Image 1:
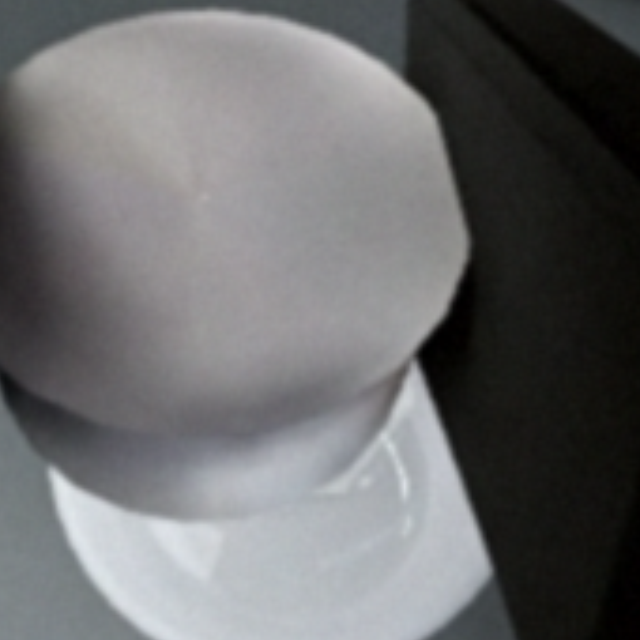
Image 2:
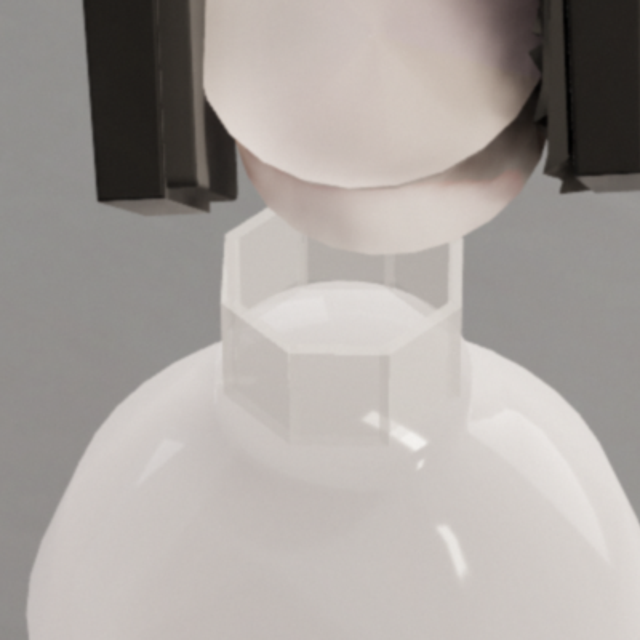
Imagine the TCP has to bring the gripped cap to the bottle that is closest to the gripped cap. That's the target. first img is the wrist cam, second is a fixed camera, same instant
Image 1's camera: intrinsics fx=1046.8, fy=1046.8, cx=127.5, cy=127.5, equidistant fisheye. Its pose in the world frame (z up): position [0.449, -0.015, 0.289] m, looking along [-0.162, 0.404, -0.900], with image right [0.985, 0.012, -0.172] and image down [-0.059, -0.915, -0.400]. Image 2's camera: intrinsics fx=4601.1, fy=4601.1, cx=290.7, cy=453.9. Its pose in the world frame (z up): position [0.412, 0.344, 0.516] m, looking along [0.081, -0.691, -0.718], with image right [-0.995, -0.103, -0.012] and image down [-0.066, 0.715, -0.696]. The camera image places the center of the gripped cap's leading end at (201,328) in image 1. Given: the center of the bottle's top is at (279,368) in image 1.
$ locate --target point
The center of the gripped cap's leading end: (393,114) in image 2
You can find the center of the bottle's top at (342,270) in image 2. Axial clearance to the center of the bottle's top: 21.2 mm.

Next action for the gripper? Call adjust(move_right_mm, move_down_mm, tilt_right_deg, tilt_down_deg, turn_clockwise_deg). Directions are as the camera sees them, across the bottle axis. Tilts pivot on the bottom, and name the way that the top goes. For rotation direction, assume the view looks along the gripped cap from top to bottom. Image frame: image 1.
adjust(5.1, -0.6, -6, 19, 0)
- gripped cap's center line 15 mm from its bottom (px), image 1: (199,204)
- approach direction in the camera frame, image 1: [0.17, 0.40, 0.90]
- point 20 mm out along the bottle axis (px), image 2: (341,124)
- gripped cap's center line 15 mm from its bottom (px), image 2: (374,37)
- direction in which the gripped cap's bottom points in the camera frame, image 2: [0.14, 0.43, 0.89]
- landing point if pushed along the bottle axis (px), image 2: (392,269)
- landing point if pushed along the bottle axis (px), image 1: (225,377)
